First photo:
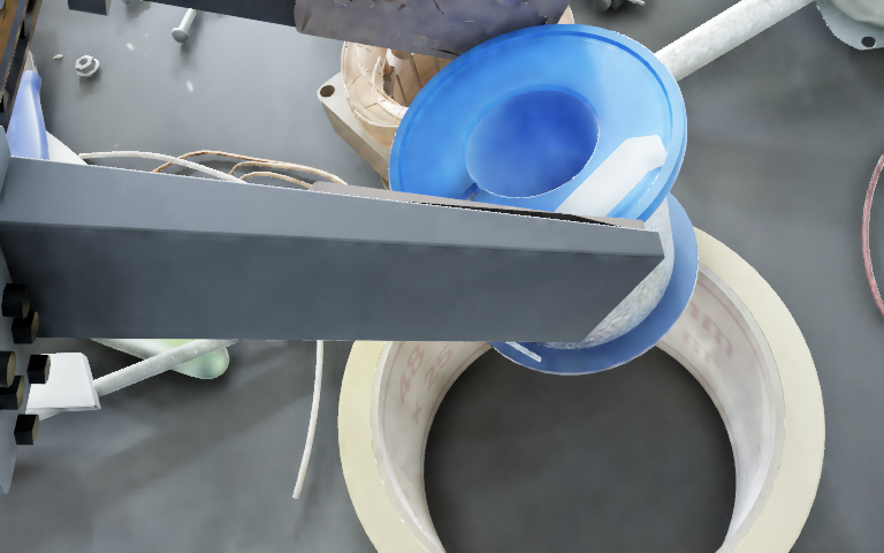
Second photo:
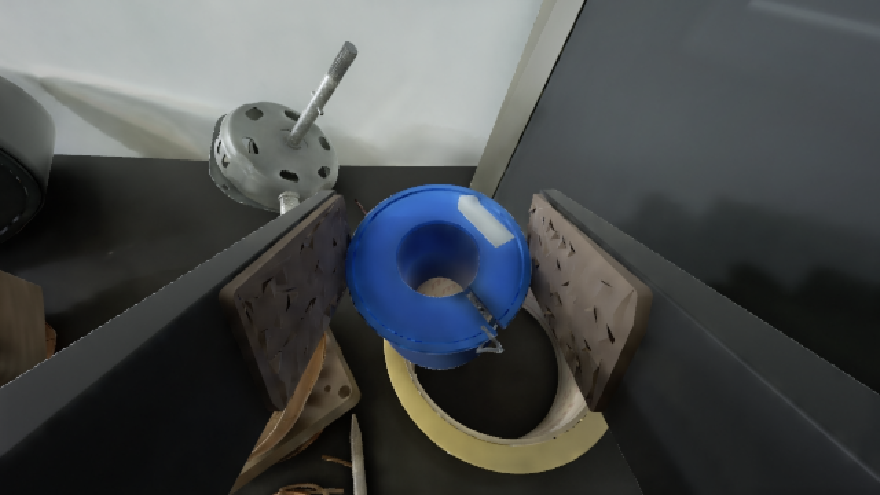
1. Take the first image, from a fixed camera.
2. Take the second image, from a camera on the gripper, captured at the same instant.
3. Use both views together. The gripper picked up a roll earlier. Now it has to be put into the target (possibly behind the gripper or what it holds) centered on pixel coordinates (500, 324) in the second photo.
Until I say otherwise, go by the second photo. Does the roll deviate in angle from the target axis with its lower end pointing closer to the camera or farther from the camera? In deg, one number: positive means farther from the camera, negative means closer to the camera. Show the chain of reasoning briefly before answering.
Lower end at (439, 303)
30 mm back along its center line: (438, 275)
If it were straight, that would be at (438, 263)
The difference has a component of 11.0 px closer to the camera
At about 2.74 px/mm, that's 11.0 / 2.74 = 4.0 mm
Its top leans asin(4.0 / 30) = 8° that way, so its lower end points farther from the camera
Answer: 8
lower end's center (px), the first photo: (575, 265)
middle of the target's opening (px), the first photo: (567, 393)
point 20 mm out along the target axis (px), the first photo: (562, 354)
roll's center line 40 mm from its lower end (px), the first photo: (534, 152)
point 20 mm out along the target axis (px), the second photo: (509, 304)
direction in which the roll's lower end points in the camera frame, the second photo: [0.01, 0.47, 0.88]
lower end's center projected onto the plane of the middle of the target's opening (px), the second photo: (440, 311)
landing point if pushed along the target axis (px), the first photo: (576, 283)
